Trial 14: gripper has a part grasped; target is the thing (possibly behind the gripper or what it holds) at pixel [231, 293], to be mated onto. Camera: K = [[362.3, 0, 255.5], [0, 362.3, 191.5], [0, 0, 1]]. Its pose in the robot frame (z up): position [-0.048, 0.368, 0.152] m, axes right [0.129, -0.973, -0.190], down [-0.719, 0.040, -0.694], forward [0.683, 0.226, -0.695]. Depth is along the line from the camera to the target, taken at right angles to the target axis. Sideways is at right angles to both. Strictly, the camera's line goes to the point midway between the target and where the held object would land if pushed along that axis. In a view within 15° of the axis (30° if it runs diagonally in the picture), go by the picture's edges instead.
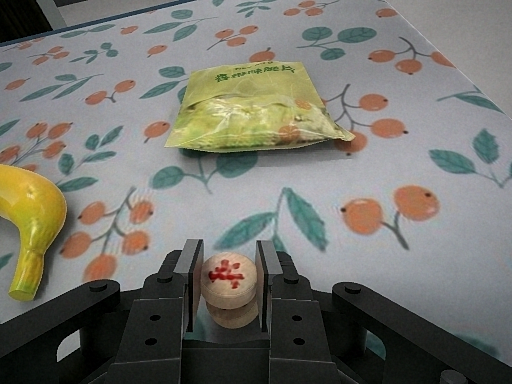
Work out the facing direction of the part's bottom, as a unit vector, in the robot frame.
[-0.20, 0.22, -0.96]

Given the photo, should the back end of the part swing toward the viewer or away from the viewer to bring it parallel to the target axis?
toward

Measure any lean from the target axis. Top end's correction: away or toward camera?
toward

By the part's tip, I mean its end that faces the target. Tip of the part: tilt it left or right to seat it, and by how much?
Right by 16.8°

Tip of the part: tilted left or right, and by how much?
Left by 16.8°

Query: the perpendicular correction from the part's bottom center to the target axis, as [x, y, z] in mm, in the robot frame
[0.2, 0.3, 0.0]

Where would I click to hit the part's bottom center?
[228, 286]

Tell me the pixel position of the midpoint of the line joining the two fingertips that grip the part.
[229, 267]

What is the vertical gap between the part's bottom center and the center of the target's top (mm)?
6.2 mm

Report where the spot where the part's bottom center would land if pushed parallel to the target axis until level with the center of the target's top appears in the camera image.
[232, 293]

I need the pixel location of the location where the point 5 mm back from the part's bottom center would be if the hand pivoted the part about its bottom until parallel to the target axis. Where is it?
[225, 280]

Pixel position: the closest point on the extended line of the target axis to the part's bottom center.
[228, 286]
